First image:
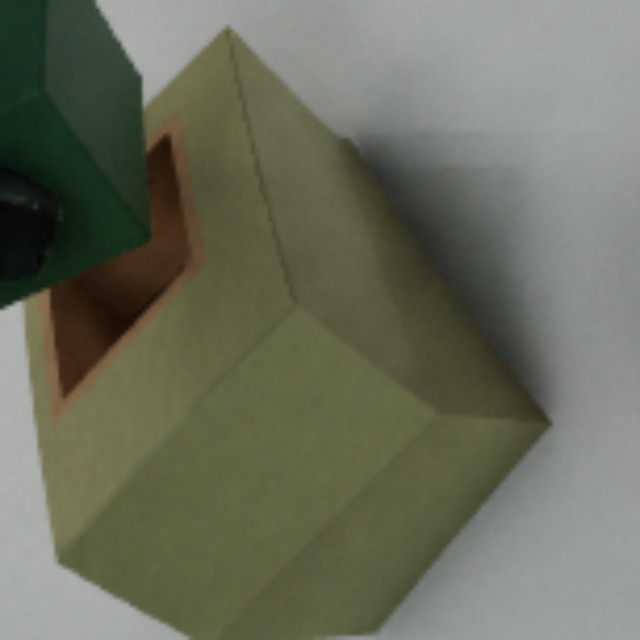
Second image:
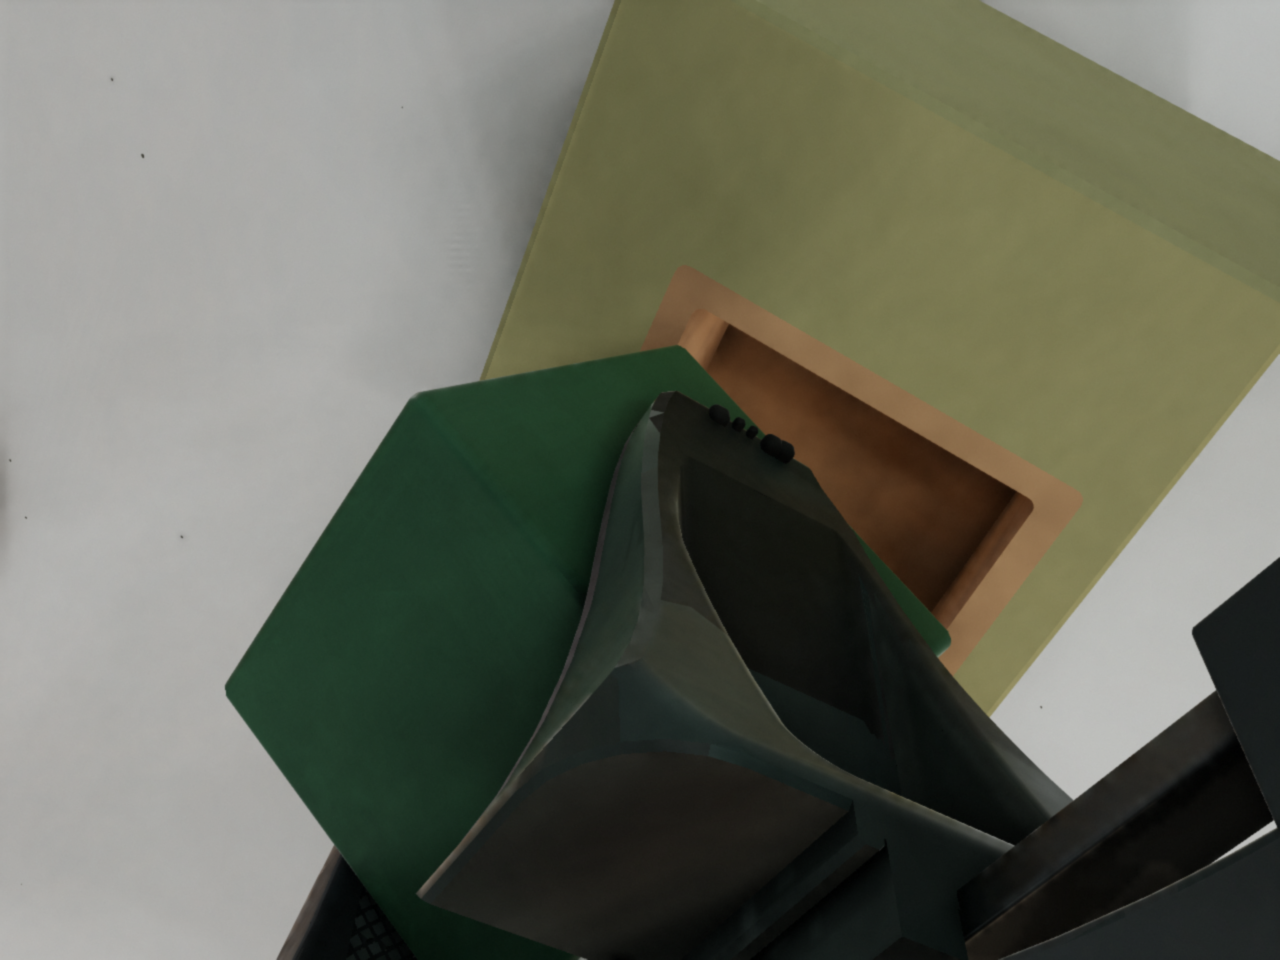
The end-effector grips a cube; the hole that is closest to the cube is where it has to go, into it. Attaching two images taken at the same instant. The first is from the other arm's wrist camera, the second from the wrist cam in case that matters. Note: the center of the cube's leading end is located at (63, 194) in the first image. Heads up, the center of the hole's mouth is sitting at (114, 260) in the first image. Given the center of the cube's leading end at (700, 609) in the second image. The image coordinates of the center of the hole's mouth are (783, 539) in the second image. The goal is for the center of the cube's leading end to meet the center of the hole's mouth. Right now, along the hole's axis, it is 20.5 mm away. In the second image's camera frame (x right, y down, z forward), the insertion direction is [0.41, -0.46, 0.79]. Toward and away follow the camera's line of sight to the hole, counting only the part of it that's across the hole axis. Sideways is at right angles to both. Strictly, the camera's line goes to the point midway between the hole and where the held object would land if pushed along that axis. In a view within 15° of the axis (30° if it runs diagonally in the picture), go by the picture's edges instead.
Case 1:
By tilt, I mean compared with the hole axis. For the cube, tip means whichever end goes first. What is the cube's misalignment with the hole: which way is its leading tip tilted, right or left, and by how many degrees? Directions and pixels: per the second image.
Right, 16 degrees

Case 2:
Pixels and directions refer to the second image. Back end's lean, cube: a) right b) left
b
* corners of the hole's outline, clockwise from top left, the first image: (169, 130), (193, 262), (62, 402), (45, 258)

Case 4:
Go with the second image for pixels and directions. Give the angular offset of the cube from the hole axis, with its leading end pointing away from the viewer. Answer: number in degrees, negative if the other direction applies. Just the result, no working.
8

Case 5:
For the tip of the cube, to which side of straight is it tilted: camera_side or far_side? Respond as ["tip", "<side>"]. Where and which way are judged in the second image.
["tip", "far_side"]
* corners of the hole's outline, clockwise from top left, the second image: (696, 302), (1037, 503), (860, 749), (574, 569)
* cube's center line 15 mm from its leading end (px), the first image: (31, 151)

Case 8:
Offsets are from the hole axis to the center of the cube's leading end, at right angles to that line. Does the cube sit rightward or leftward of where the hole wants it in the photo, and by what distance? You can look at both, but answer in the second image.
Leftward, 4 mm

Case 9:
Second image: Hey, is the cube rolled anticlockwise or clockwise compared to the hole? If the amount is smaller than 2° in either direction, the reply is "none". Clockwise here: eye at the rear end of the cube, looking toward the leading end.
clockwise

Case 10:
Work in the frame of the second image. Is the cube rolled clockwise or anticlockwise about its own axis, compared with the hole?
clockwise
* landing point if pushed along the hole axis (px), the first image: (123, 246)
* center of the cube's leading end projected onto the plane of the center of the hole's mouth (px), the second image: (755, 532)
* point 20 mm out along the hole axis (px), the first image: (55, 210)
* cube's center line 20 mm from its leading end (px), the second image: (611, 654)
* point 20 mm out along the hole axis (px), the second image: (731, 616)

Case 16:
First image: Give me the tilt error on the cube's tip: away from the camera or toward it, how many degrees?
Away from the camera, 15°
